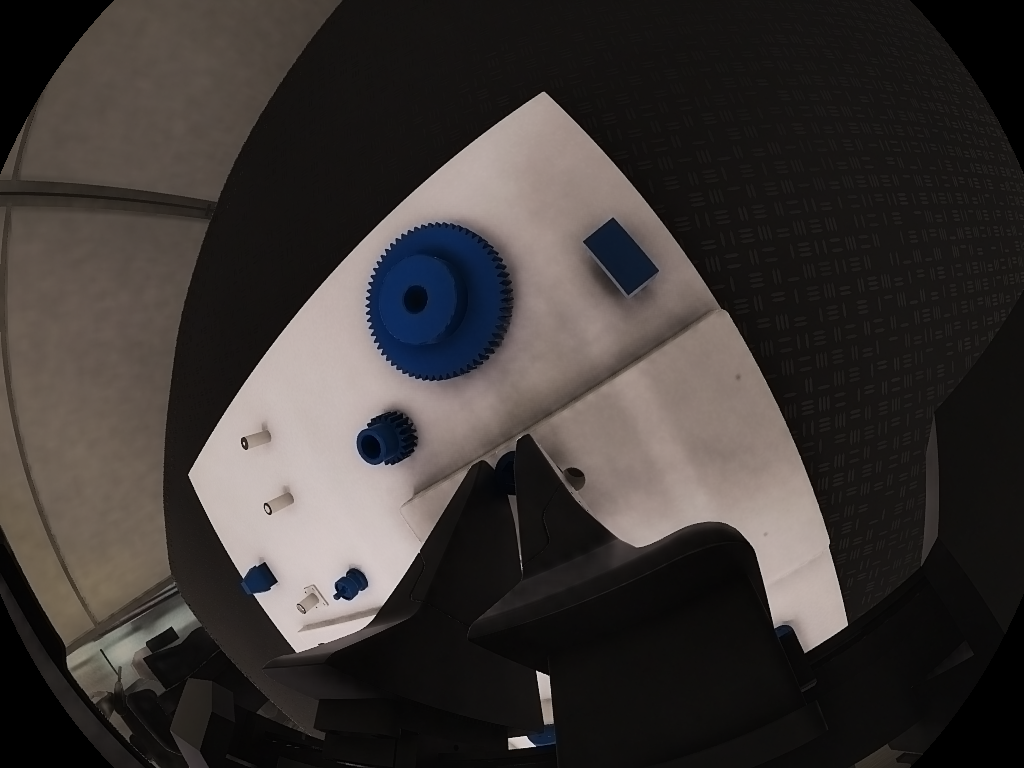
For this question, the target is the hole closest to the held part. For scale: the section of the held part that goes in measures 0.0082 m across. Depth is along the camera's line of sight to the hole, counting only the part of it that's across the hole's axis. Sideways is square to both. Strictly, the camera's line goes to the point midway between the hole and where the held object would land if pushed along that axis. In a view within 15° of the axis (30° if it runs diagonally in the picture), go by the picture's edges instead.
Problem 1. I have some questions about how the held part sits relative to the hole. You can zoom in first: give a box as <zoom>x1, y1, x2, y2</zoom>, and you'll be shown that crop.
<zoom>480, 400, 600, 520</zoom>
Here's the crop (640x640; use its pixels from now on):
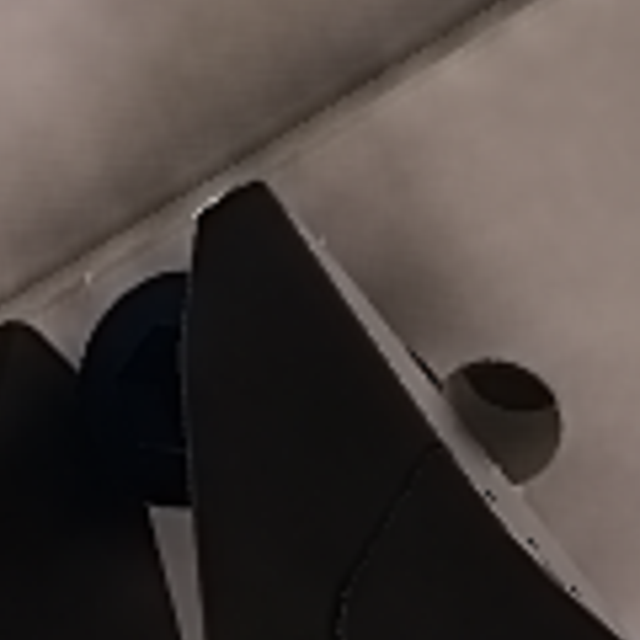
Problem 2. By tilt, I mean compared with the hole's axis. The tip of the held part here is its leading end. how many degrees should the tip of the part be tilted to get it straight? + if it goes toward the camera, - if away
+16°
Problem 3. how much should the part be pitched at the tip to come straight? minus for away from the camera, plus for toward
+16°
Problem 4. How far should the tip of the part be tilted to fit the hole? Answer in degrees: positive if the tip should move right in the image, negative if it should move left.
-21°
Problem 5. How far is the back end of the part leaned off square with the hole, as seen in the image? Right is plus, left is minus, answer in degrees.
-21°
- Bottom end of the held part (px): [386, 409]
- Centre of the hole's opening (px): [493, 425]
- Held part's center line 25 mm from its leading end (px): [203, 392]
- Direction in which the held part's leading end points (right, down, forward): [0.49, 0.25, 0.84]
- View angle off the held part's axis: 23 deg
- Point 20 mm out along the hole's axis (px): [442, 552]
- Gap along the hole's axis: 0.35 cm
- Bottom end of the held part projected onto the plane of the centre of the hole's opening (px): [396, 391]
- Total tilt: 26 deg
